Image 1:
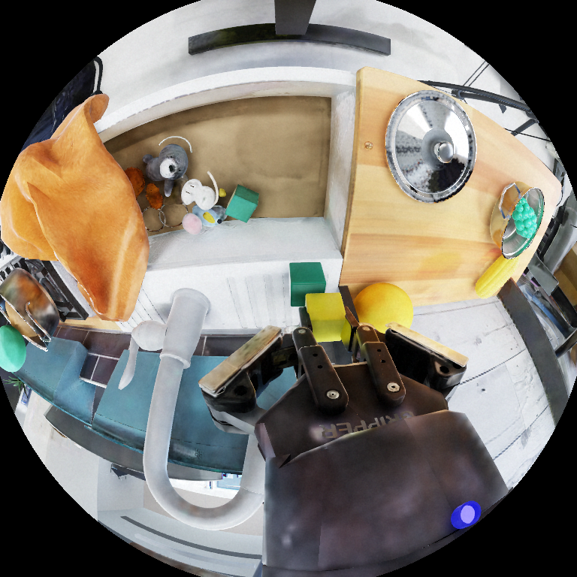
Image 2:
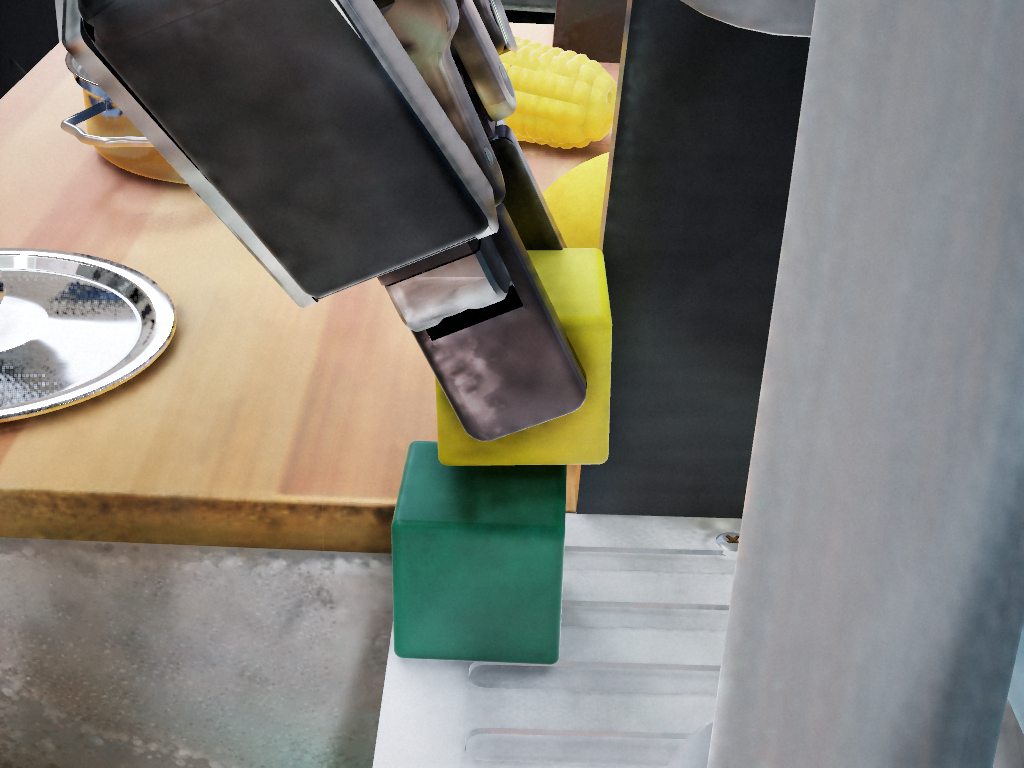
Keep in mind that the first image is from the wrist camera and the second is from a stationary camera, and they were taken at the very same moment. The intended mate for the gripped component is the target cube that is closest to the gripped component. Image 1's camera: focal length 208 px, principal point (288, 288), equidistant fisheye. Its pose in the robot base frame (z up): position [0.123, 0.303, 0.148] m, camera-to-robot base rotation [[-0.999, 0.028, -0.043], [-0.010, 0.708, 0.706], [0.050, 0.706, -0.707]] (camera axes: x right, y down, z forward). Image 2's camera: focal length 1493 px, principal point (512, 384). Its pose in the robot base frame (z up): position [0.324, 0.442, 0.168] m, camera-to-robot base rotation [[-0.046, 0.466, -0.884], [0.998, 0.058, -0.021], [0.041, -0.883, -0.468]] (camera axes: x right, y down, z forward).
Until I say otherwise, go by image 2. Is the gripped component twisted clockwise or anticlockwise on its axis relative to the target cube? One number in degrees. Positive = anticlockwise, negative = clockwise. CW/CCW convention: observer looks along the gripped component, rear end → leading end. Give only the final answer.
2
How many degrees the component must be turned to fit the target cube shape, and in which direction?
2° clockwise
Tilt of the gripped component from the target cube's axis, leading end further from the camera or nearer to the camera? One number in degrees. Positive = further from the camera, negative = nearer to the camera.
2
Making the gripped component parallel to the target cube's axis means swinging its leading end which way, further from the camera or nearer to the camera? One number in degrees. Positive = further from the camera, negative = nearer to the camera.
-2
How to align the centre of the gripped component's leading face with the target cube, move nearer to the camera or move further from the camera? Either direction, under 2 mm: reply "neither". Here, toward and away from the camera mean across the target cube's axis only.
nearer
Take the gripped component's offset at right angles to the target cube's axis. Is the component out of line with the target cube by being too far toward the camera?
No
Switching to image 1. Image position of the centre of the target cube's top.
(308, 296)
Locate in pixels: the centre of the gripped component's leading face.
(321, 304)
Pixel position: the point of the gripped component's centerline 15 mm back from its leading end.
(324, 317)
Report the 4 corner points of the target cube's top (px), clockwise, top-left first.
(291, 284), (327, 283), (322, 306), (290, 307)
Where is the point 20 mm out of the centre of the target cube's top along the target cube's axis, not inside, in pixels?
(310, 314)
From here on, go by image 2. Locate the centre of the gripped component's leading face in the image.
(522, 424)
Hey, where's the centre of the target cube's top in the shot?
(483, 480)
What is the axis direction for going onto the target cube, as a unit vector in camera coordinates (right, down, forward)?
[-0.04, 0.88, 0.47]
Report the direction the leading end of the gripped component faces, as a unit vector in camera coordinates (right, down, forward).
[0.02, 0.86, 0.50]
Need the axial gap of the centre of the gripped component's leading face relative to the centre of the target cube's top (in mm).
5.0
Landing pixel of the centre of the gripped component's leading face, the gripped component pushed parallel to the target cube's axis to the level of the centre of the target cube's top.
(521, 448)
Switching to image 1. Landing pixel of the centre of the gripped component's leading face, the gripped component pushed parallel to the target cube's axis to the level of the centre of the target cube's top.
(320, 300)
